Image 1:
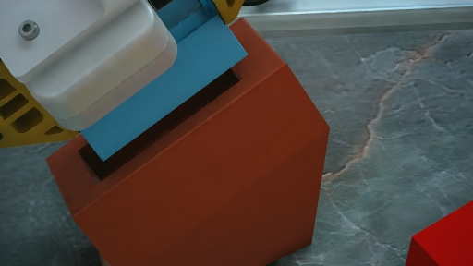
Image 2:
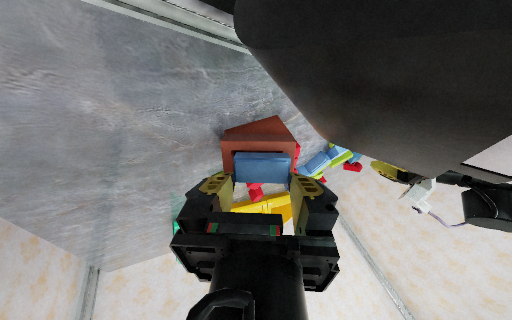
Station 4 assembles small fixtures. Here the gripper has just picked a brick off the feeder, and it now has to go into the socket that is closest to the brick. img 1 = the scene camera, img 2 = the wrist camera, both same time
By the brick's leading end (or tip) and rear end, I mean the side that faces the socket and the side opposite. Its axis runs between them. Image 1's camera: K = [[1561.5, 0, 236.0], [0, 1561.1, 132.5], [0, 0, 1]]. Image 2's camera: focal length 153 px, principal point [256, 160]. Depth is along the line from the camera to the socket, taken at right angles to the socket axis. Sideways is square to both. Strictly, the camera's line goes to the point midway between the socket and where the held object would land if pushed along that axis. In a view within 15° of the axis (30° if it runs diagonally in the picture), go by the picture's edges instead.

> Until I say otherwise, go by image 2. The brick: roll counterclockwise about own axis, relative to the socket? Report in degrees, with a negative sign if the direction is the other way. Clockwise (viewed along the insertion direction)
0
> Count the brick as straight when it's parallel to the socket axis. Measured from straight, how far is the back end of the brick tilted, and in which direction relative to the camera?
4°, toward the camera
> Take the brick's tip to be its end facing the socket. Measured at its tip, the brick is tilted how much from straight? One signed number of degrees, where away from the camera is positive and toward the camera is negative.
+4°
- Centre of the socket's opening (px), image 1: [158, 115]
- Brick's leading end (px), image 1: [166, 95]
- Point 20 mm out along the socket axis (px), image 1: [128, 75]
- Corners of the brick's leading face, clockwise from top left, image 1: [88, 134], [226, 32], [248, 55], [103, 161]
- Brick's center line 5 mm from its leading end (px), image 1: [158, 85]
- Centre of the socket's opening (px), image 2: [256, 162]
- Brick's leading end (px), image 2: [262, 164]
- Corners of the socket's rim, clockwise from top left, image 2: [231, 150], [282, 150], [281, 173], [232, 172]
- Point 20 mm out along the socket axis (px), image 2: [256, 169]
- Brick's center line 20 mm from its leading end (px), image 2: [261, 171]
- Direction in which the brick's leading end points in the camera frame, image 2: [0.06, -0.35, 0.94]
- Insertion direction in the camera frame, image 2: [0.05, -0.42, 0.91]
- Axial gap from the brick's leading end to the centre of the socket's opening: 5 mm
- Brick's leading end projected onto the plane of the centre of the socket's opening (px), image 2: [262, 162]
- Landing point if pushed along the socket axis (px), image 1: [173, 105]
